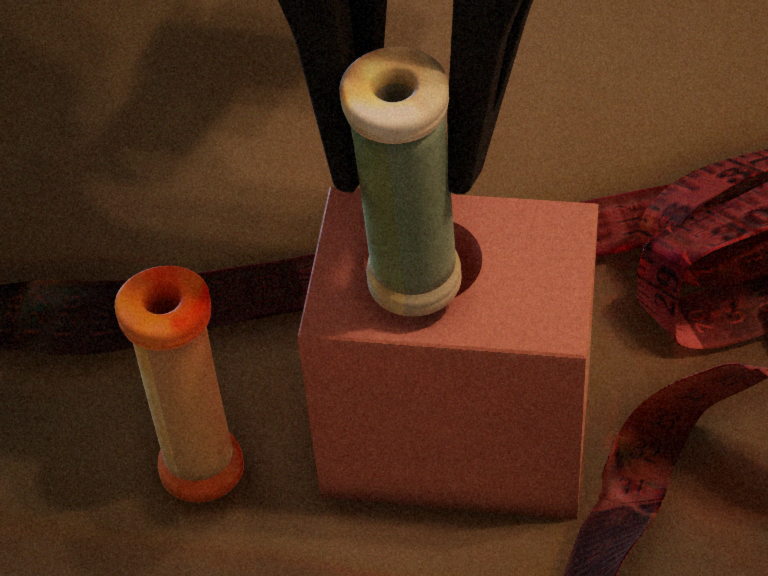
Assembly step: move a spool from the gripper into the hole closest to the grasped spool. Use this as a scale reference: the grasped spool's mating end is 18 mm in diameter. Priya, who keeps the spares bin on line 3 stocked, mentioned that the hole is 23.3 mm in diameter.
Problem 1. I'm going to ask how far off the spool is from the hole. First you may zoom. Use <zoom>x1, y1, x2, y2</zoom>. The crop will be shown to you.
<zoom>190, 50, 620, 480</zoom>
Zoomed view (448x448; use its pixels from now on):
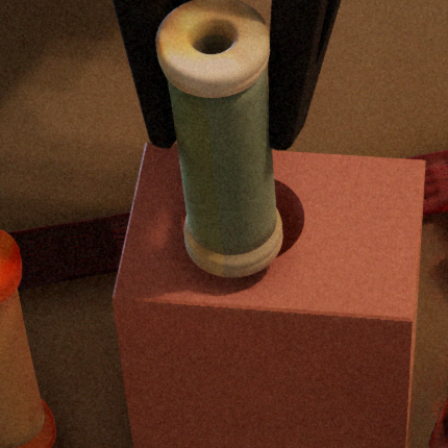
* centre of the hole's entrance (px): (243, 218)
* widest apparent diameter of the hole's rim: 123 px
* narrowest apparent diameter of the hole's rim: 92 px
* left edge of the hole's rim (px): (181, 222)
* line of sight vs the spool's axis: 36 degrees
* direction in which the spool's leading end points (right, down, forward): [0.07, 0.58, 0.81]
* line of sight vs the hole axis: 41 degrees
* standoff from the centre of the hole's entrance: 4.1 mm
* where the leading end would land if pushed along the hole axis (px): (235, 254)
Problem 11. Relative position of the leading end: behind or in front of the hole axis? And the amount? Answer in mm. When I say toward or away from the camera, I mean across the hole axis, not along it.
8.8 mm in front
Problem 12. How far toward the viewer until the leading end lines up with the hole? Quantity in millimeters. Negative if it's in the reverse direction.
-8.8
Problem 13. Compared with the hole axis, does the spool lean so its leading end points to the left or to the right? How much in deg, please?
1 degree right
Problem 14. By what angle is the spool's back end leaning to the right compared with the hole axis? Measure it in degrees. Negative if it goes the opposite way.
-1
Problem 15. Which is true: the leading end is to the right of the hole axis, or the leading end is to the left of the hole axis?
left
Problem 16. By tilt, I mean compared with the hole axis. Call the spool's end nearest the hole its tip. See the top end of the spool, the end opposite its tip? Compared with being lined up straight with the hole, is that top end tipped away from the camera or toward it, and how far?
Toward the camera, 5 degrees.
